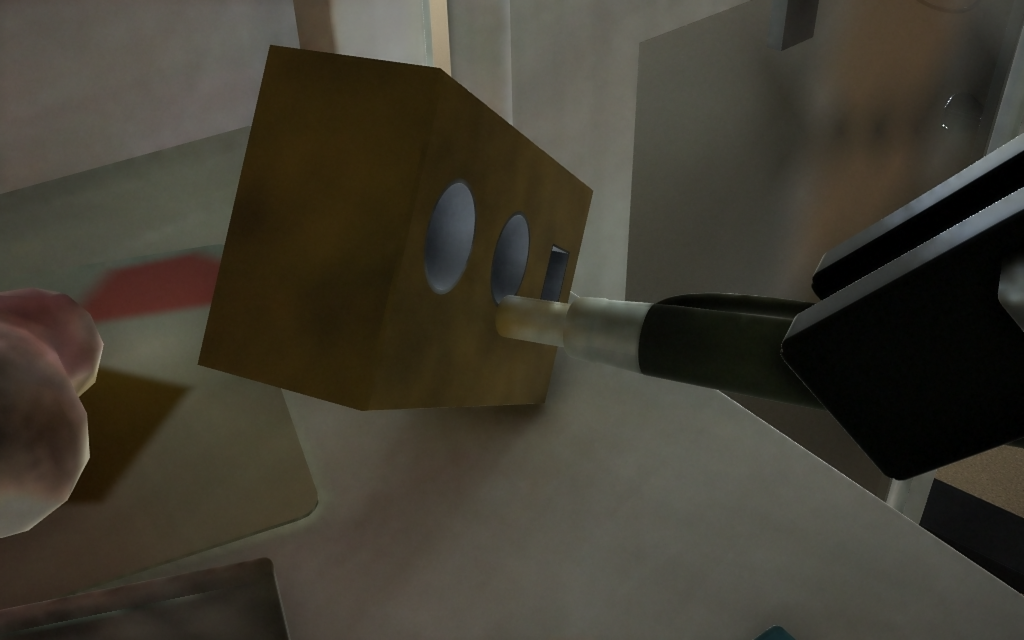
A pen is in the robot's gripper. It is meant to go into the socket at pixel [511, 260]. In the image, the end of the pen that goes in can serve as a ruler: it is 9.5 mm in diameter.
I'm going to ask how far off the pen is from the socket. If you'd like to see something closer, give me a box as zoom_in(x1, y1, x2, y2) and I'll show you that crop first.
zoom_in(420, 160, 720, 460)
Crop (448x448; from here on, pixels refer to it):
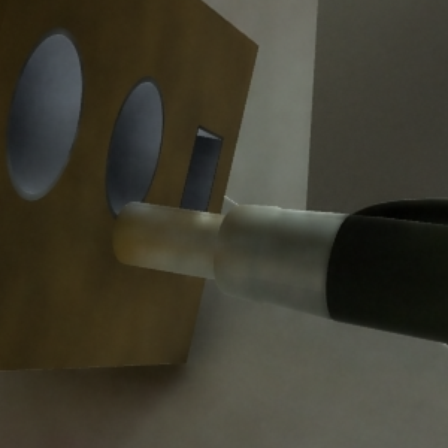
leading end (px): [125, 232]
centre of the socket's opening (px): [136, 149]
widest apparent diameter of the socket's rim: 137 px
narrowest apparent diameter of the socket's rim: 48 px
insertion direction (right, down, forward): [-0.92, -0.21, 0.34]
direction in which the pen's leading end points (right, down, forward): [-0.89, -0.15, 0.44]
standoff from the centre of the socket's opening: 2 mm
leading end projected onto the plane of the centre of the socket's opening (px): [104, 227]
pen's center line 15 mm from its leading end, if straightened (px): [273, 266]

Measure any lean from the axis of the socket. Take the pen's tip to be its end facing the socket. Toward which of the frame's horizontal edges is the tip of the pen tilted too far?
Toward the bottom edge

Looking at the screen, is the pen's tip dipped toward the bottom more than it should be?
Yes

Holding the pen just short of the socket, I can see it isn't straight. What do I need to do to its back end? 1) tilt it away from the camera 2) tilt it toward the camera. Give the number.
1

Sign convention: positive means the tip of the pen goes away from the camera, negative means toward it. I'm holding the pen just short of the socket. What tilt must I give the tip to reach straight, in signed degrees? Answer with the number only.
-6

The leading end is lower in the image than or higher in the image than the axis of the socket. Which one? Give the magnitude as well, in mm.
8 mm lower

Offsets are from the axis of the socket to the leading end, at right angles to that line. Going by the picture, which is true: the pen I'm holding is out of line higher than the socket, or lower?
lower

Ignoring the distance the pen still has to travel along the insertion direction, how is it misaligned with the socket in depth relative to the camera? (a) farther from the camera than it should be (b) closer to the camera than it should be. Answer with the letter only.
b

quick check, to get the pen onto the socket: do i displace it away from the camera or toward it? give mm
away from the camera, 4 mm
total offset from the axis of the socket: 9 mm
